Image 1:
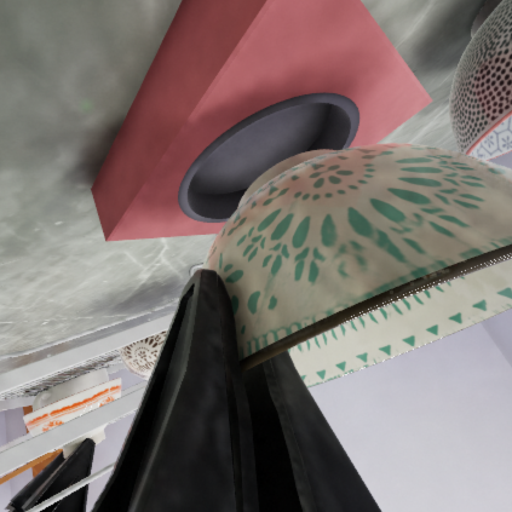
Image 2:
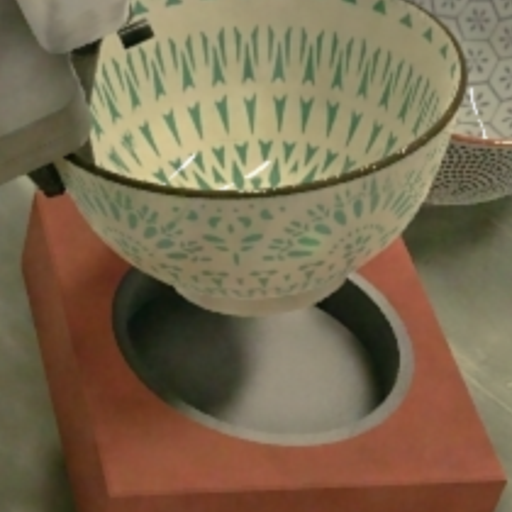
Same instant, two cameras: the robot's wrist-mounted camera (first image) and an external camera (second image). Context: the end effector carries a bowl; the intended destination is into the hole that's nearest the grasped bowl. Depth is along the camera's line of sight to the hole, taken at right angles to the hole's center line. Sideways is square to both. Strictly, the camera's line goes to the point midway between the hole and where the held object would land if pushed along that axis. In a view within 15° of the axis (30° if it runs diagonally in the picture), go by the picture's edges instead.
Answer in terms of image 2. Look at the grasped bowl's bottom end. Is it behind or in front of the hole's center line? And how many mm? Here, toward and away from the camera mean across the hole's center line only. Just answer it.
behind, 5.1 mm

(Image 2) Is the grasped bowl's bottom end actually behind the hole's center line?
yes

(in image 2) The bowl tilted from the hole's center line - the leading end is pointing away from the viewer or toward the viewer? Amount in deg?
toward, 1.3°

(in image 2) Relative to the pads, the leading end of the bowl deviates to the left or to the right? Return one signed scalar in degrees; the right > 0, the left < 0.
-14.4
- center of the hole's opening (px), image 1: (269, 173)
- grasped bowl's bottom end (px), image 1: (296, 201)
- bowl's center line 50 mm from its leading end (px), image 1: (357, 312)
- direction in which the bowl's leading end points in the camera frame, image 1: [-0.28, -0.79, 0.55]
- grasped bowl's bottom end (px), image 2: (260, 261)
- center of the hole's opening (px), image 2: (264, 333)
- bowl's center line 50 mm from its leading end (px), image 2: (250, 110)
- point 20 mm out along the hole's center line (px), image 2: (280, 281)
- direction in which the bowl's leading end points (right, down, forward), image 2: [0.01, 0.82, 0.57]
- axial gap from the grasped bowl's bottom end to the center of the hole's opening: 20.9 mm
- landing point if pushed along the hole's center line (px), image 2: (244, 315)
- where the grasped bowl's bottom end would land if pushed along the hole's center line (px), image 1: (274, 162)
